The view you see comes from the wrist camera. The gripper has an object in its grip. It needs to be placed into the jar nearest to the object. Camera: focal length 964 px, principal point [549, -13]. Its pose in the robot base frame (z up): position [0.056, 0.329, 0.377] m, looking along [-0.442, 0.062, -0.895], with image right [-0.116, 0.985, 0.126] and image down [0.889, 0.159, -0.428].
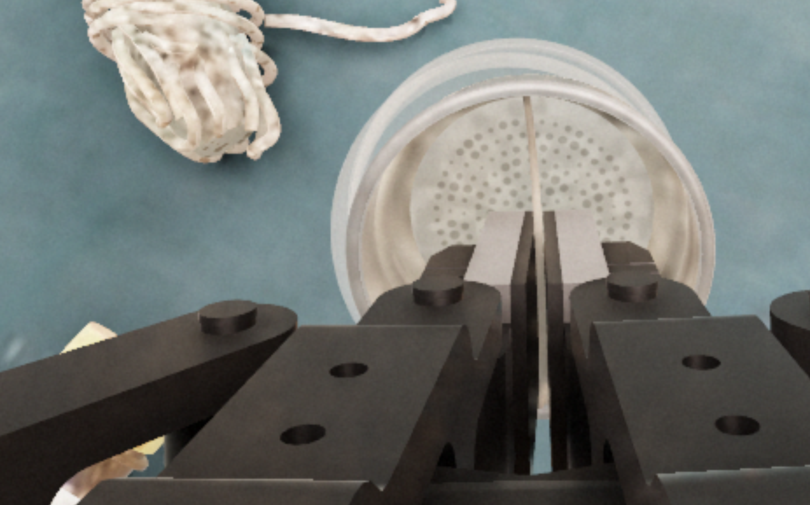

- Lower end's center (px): [532, 210]
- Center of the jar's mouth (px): [522, 192]
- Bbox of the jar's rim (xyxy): [365, 49, 674, 355]
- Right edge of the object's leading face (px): [670, 220]
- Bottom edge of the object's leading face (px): [532, 335]
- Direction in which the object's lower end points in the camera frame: [0.00, -0.22, 0.98]
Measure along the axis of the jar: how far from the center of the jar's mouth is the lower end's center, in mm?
Unclear when looking along the axis: about 1 to 19 mm. A look from the side would settle it.
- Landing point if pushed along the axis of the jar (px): [522, 230]
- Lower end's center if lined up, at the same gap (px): [532, 169]
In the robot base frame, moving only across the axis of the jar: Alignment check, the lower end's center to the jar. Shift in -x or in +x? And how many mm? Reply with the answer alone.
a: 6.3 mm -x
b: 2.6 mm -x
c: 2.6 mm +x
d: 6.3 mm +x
a
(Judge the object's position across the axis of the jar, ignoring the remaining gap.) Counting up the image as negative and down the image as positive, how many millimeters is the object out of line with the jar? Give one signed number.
+6.4 mm
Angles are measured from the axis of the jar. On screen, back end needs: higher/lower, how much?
Higher, 38°
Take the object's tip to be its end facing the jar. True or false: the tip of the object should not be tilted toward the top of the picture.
True
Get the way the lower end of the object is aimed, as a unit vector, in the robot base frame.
[-0.62, 0.03, -0.78]
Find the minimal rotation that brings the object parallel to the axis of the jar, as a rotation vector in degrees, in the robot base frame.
[-2, -39, 0]
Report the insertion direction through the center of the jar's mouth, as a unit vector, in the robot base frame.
[0.00, 0.00, -1.00]
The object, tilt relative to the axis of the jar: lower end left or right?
Right
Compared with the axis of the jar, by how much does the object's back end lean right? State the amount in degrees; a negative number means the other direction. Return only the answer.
-6
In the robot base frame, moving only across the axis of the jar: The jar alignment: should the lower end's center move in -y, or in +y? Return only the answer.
-y
